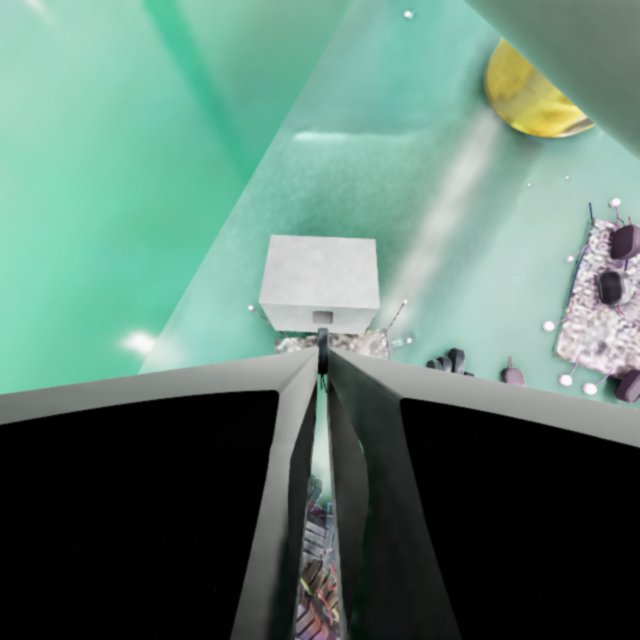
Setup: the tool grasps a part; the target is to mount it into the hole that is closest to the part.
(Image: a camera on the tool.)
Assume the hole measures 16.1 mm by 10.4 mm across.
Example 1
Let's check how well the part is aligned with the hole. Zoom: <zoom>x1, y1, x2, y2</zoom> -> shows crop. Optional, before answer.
<zoom>270, 260, 410, 400</zoom>
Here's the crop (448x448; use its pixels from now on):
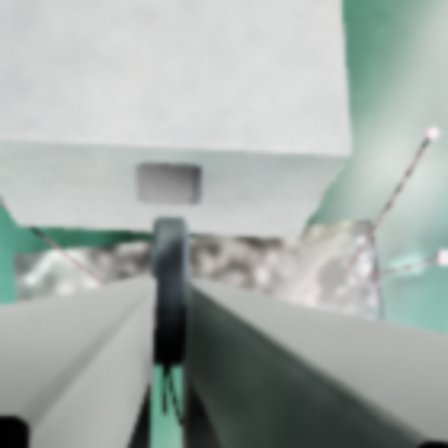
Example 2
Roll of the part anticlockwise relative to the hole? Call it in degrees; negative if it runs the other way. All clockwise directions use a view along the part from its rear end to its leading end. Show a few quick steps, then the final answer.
Across its leading end, its midline runs from (153, 226) to (188, 227)
Matched to the hole, that would run from (153, 226) to (188, 227)
So it's rolled about 0°
=> 0
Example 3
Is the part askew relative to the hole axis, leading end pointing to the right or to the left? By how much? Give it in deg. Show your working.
Leading end at (170, 226)
20 mm back along its center line: (168, 348)
If it were straight, that would be at (164, 365)
The difference has a component of 3.0 px to the right
At about 7.64 px/mm, that's 3.0 / 7.64 = 0.4 mm
Its rear end leans asin(0.4 / 20) = 1° that way, so its leading end points to the left
=> 1° left
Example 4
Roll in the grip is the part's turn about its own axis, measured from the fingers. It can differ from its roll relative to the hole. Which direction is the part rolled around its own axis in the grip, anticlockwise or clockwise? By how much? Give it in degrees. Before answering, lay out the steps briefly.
Across its leading end, its midline runs from (153, 226) to (188, 227)
Square in the fingers, that would run from (153, 226) to (188, 227)
So it's rolled about 0°
=> 0°
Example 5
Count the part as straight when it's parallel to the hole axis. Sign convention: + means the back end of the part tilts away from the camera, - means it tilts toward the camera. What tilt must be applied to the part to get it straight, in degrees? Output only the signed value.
+20
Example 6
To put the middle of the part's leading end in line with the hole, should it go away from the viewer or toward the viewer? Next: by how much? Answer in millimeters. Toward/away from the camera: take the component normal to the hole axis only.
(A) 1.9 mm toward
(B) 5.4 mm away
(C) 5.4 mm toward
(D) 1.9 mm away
D
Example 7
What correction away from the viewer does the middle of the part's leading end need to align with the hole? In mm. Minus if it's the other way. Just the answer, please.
1.9
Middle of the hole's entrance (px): (169, 185)
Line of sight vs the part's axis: 50°
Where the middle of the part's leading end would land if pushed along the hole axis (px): (172, 181)
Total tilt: 20°
